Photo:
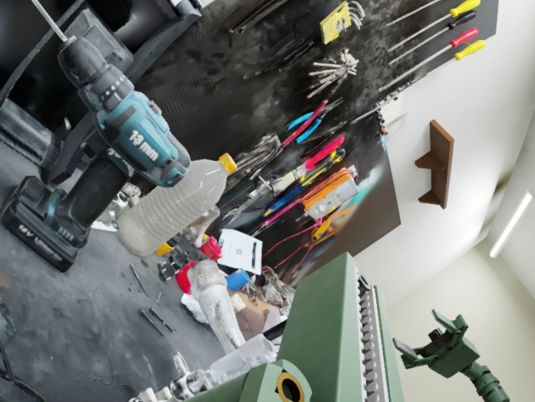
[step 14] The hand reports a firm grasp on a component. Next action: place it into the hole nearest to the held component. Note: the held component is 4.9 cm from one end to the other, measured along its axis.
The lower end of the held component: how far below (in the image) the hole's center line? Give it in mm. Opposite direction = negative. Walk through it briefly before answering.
Leading end at (266, 337), hole at (268, 344)
Gap along the axis ≈ 1.1 mm
Pushed straight in, it lands at (264, 338)
Its miss has a component of 7.5 px toward the top of the picture
Scale that way ≈ 2.4 px/mm
Offset = 7.5 / 2.4 = 3.1 mm
Answer: -3.1
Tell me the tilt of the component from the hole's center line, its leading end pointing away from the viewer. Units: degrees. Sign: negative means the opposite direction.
15
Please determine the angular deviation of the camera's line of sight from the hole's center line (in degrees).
70°
